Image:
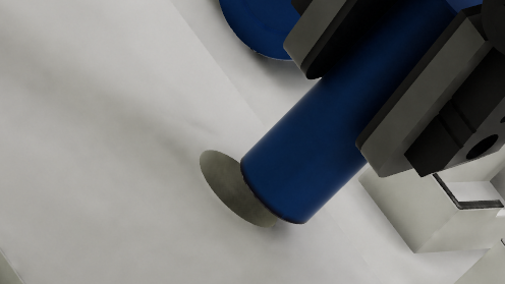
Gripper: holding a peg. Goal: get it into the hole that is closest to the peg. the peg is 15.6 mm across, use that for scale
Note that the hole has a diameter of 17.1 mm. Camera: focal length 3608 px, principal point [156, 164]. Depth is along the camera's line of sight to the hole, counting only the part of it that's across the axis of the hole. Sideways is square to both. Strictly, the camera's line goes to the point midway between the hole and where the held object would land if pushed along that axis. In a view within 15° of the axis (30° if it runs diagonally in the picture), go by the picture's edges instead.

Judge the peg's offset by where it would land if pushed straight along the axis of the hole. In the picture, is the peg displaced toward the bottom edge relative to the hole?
Yes
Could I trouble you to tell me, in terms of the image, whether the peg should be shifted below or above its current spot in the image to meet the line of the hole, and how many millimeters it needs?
Above, 4.5 mm
